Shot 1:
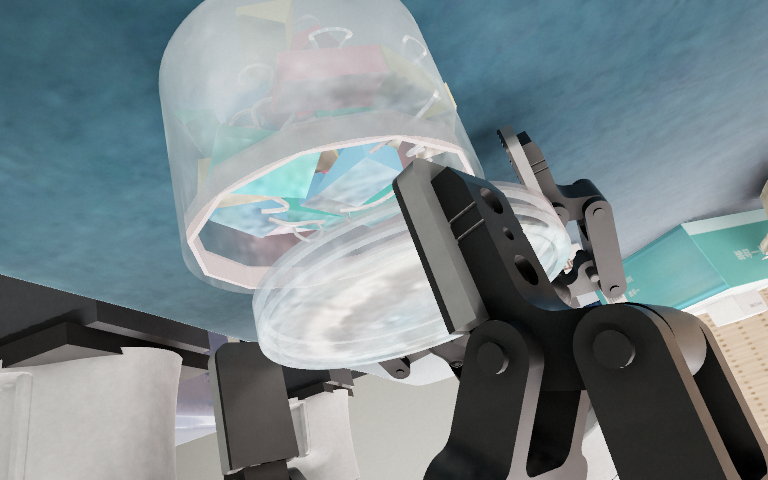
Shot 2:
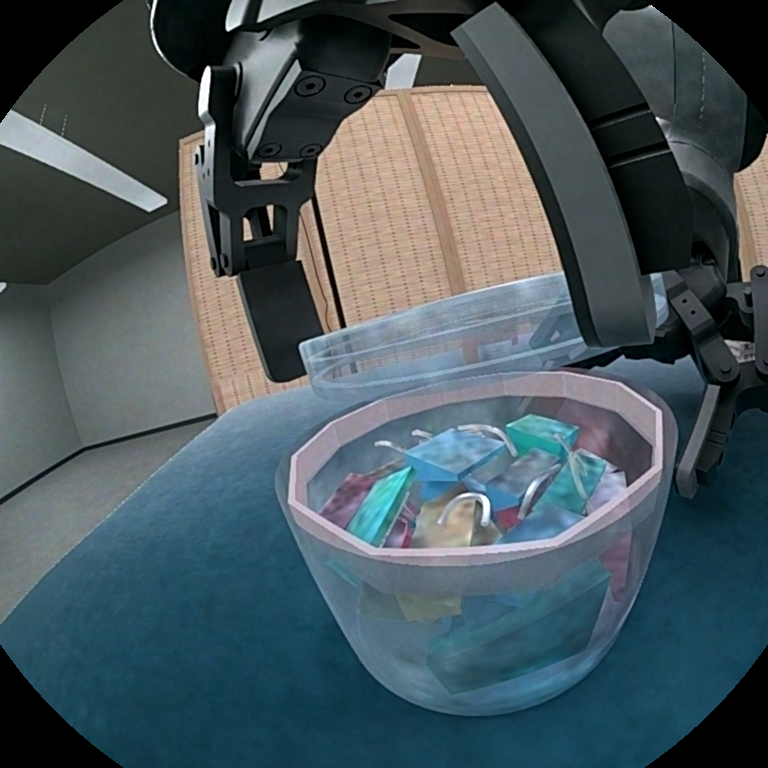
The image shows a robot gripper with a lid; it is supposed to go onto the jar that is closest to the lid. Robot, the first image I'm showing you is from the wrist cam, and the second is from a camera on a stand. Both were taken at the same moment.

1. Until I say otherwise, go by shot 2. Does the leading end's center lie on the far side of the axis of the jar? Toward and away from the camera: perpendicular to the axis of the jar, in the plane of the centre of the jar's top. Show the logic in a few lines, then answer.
Shot 2: leading end at (487, 334), jar at (471, 421)
Shot 1: leading end at (408, 276), jar at (341, 229)
Let g be the gap along the axis, d the offset away from shot 2's camera, and s the offset to the right in shot 2
s ≈ 7.7 mm
In shot 2 it looks 23.8 mm out along the axis: 0.93 g + 0.37 d - 0.02 s = 23.8
In shot 1 it looks 16.7 mm across the axis (right is positive): 0.99 d - 0.16 s = 16.7
Solving: g = 18.6 mm, d = 18.1 mm
Final answer: yes

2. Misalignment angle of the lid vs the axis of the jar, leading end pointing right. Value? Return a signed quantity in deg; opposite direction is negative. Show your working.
Leading end at (487, 334)
10 mm back along its center line: (478, 300)
If it were straight, that would be at (480, 299)
The difference has a component of 2.5 px left
At about 3.46 px/mm, that's 2.5 / 3.46 = 0.7 mm
Its tail end leans asin(0.7 / 10) = 4° that way, so its leading end points right
Final answer: 4

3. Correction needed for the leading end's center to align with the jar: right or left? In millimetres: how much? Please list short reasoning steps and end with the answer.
Leading end at (487, 334), jar at (471, 421)
Gap along the axis ≈ 18.6 mm
Pushed straight on, it lands at (496, 395)
Its miss has a component of 27.7 px right
Scale that way ≈ 3.6 px/mm
Offset = 27.7 / 3.6 = 7.7 mm
Final answer: left, 7.7 mm
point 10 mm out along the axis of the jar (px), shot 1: (349, 256)
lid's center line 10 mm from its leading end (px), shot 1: (417, 303)
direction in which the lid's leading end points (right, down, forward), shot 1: [-0.29, -0.84, 0.46]
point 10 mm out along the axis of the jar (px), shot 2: (465, 383)
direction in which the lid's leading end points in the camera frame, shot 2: [0.28, 0.94, 0.20]
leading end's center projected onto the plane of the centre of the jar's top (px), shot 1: (391, 228)

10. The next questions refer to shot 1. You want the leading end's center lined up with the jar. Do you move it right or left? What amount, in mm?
left, 16.1 mm

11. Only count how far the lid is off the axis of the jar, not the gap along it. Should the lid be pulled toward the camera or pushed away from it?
pulled

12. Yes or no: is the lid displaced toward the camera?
No
